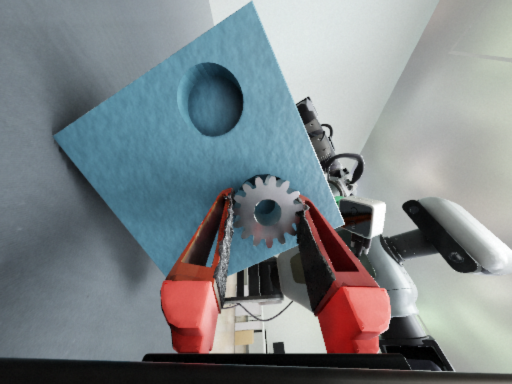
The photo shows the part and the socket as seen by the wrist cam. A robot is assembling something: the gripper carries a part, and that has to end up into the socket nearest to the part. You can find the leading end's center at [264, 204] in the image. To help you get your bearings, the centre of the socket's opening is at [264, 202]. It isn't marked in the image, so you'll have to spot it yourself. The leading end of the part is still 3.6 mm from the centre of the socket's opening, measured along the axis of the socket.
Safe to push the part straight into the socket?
No. Swing the part's tail end 7° further from the camera, pivoting on its leading end. Then slide it straight in.
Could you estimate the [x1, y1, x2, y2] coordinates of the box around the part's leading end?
[236, 175, 293, 231]
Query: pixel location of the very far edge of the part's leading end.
[269, 231]
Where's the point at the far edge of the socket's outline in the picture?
[268, 227]
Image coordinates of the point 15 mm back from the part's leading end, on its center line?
[266, 208]
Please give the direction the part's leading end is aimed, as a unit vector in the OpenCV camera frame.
[-0.01, -0.11, 0.99]
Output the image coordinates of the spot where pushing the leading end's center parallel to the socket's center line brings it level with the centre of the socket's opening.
[264, 202]
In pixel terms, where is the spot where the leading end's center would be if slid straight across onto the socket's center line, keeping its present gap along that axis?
[264, 203]
